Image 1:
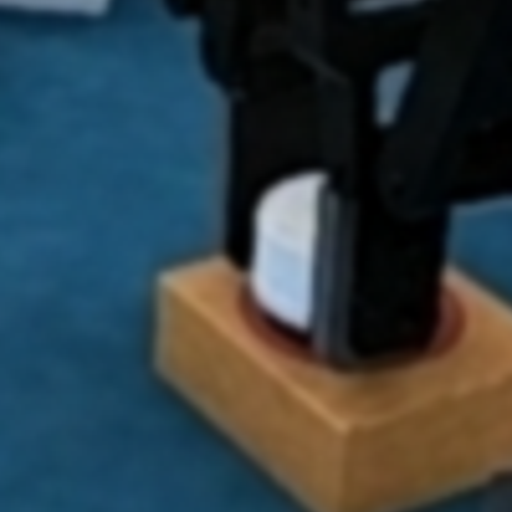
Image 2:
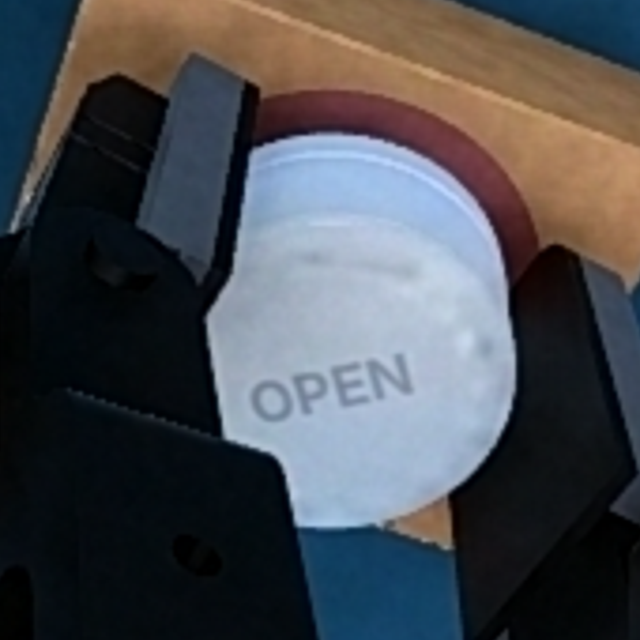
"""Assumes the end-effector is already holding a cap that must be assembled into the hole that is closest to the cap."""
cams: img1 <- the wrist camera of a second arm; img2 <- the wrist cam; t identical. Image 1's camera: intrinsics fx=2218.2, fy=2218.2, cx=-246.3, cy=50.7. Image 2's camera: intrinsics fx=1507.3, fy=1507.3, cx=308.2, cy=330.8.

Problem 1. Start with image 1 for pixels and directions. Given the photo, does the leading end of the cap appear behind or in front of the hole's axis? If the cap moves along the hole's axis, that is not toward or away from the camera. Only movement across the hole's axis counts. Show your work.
Image 1: leading end at (342, 288), hole at (350, 308)
Image 2: leading end at (331, 291), hole at (328, 288)
Let g be the gap along the axis, d the offset away from image 1's camera, and s the offset to the right in image 1
s ≈ -1.8 mm
In image 1 it looks 3.7 mm out along the axis: 0.85 g + 0.53 d = 3.7
In image 2 it looks 0.2 mm across the axis (right is positive): 0.53 d - 0.85 s = 0.2
Solving: g = 5.9 mm, d = -2.5 mm
Final answer: in front

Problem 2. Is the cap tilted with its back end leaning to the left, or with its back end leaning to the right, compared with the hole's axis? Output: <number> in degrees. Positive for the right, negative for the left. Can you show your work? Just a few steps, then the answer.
Leading end at (342, 288)
10 mm back along its center line: (344, 243)
If it were straight, that would be at (345, 243)
The difference has a component of 0.9 px to the left
At about 5.47 px/mm, that's 0.9 / 5.47 = 0.2 mm
Its back end leans asin(0.2 / 10) = 1° that way, so its leading end points to the right
Final answer: -1

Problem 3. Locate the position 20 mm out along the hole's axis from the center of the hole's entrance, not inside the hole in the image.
(356, 219)

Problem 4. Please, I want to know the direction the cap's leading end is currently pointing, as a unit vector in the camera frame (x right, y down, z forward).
[0.07, 0.90, 0.43]

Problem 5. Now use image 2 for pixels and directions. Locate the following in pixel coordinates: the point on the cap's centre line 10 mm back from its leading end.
(330, 346)

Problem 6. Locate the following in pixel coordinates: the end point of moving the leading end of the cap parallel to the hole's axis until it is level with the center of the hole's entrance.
(332, 261)

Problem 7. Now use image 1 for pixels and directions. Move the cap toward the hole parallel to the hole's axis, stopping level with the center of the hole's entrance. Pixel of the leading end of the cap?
(340, 314)
